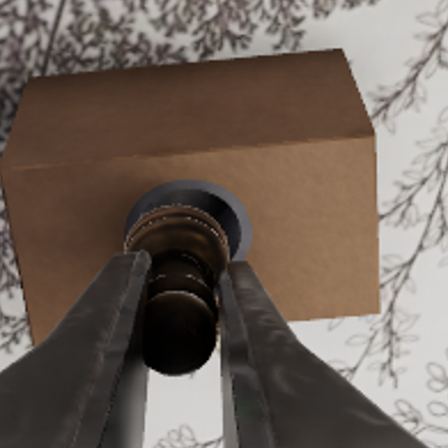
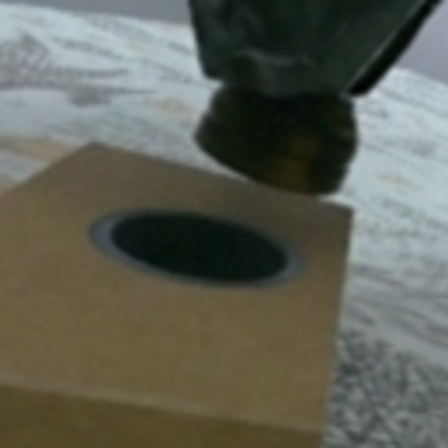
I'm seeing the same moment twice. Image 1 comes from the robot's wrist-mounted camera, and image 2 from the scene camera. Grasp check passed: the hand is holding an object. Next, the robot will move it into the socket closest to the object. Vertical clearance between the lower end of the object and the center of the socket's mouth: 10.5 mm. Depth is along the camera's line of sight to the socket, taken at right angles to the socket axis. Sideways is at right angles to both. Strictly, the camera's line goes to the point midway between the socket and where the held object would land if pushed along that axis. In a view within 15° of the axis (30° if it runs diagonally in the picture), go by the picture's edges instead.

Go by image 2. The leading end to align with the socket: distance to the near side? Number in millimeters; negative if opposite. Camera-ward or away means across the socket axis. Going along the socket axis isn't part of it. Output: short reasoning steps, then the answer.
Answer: Image 2: leading end at (268, 164), socket at (203, 246)
Image 1: leading end at (176, 252), socket at (188, 235)
Let g be the gap along the axis, d the offset away from image 2's camera, and s the offset to the right in image 2
s ≈ 3.9 mm
In image 2 it looks 10.2 mm out along the axis: 0.93 g + 0.36 d - 0.01 s = 10.2
In image 1 it looks -1.9 mm across the axis (right is positive): -0.99 d - 0.16 s = -1.9
Solving: g = 10.5 mm, d = 1.3 mm
Final answer: 1.3
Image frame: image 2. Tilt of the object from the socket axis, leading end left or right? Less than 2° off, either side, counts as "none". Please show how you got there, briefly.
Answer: Leading end at (268, 164)
10 mm back along its center line: (305, 85)
If it were straight, that would be at (294, 80)
The difference has a component of 12.1 px right
At about 9.89 px/mm, that's 12.1 / 9.89 = 1.2 mm
Its tail end leans asin(1.2 / 10) = 7° that way, so its leading end points left
Final answer: left
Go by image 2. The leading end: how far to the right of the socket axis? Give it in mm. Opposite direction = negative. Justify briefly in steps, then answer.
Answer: Leading end at (268, 164), socket at (203, 246)
Gap along the axis ≈ 10.5 mm
Pushed straight in, it lands at (243, 249)
Its miss has a component of 38.9 px right
Scale that way ≈ 9.92 px/mm
Offset = 38.9 / 9.92 = 3.9 mm
Final answer: 3.9
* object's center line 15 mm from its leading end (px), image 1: (175, 301)
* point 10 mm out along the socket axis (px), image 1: (189, 270)
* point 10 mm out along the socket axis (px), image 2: (228, 162)
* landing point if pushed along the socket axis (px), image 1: (176, 216)
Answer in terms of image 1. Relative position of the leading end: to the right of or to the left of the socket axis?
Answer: left
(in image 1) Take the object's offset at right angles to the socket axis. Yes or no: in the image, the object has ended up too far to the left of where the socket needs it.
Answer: Yes
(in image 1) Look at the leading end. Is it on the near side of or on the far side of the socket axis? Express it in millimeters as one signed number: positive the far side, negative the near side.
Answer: -3.6
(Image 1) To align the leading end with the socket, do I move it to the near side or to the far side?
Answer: far side
